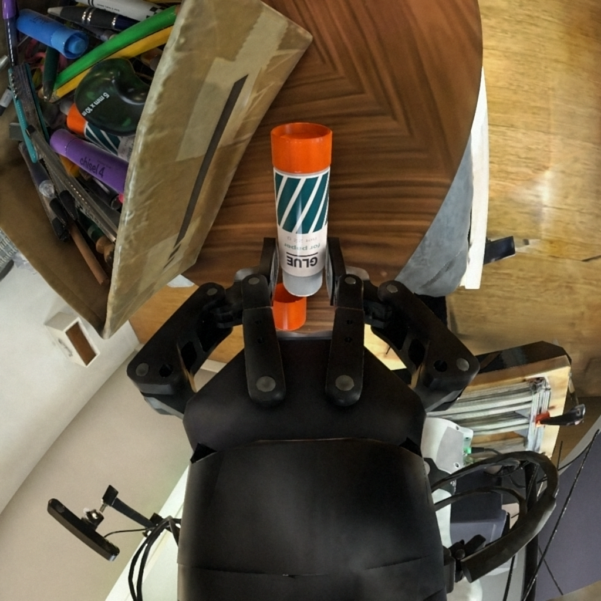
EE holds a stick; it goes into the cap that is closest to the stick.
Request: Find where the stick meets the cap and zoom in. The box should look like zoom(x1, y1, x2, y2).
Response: zoom(150, 130, 380, 360)
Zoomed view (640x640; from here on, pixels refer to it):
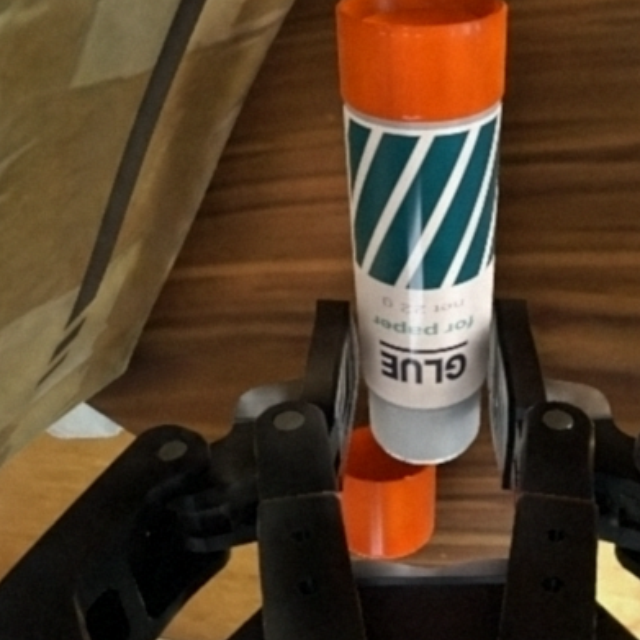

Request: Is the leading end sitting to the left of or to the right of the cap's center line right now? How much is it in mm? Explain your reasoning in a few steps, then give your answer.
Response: Leading end at (425, 430), cap at (382, 451)
Gap along the axis ≈ 17.2 mm
Pushed straight in, it lands at (424, 491)
Its miss has a component of 42.0 px to the right
Scale that way ≈ 4.05 px/mm
Offset = 42.0 / 4.05 = 10.4 mm
=> right, 10.4 mm

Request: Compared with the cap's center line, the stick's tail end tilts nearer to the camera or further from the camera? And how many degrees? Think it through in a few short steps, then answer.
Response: If it were straight, the stick would be seen about 58° from end-on
It's seen about 45° from end-on
Its tail end leans 58 - 45 = 13° nearer to the camera, so its leading end points further from the camera
=> nearer, 13 degrees

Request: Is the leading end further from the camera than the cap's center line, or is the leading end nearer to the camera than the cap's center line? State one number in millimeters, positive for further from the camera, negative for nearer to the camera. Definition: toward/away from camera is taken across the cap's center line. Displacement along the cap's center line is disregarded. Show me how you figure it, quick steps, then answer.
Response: Leading end at (425, 430), cap at (382, 451)
Gap along the axis ≈ 17.2 mm
Pushed straight in, it lands at (424, 491)
Its miss has a component of 39.9 px nearer to the camera
Scale that way ≈ 2.32 px/mm
Offset = 39.9 / 2.32 = 17.2 mm
=> -17.2

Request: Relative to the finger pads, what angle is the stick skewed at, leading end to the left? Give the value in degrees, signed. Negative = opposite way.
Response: -1

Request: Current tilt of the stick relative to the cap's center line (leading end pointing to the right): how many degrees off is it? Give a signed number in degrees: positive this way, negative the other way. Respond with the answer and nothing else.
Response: 1

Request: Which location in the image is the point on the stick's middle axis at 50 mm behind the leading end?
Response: (422, 245)

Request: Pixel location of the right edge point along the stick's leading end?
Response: (474, 429)

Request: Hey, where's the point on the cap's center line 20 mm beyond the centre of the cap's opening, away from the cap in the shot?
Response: (380, 383)

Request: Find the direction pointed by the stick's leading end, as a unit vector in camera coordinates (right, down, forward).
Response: [0.01, 0.67, 0.75]

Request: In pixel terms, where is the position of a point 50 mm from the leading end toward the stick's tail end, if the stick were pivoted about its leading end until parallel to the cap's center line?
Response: (426, 220)
